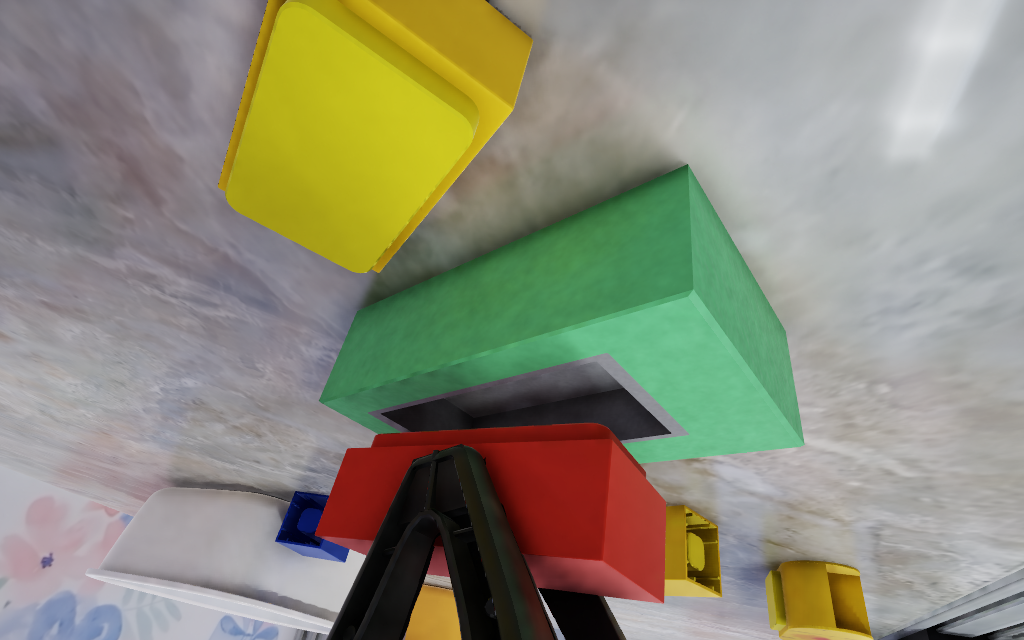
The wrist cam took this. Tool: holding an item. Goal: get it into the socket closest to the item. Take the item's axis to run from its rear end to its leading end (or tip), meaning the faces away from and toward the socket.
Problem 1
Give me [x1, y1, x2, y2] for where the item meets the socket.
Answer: [300, 80, 860, 640]
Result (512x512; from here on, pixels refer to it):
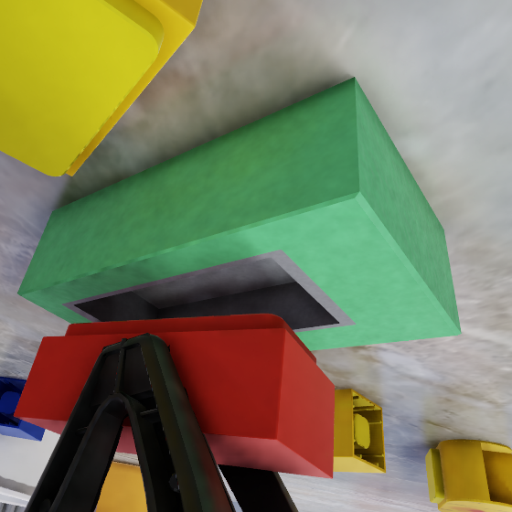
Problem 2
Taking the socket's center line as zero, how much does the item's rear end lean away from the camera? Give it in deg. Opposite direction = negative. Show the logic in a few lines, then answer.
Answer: If it were straight, the item would be seen about 69° from end-on
It's seen about 71° from end-on
Its rear end leans 71 - 69 = 2° away from the camera, so its leading end points towards the camera
Final answer: 2
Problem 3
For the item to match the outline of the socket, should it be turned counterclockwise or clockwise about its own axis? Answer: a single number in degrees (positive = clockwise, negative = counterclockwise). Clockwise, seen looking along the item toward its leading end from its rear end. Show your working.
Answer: Across its leading end, its midline runs from (95, 343) to (301, 338)
Matched to the socket, that would run from (106, 349) to (292, 329)
So it's rolled about 9° clockwise
Final answer: -9
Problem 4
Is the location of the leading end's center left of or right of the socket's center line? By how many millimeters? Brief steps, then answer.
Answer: Leading end at (185, 341), socket at (196, 313)
Gap along the axis ≈ 9.7 mm
Pushed straight in, it lands at (192, 305)
Its miss has a component of 5.7 px left
Scale that way ≈ 3.84 px/mm
Offset = 5.7 / 3.84 = 1.5 mm
Final answer: 1.5 mm left
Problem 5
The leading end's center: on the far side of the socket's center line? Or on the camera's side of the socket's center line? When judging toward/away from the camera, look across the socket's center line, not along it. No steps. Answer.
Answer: Camera's side
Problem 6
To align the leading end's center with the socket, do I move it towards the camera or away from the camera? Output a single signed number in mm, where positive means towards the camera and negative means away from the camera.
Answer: -4.2
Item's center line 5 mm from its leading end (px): (181, 361)
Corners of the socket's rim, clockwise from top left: (73, 305), (270, 257), (340, 323), (149, 349)
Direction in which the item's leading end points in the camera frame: [0.18, -0.81, 0.56]
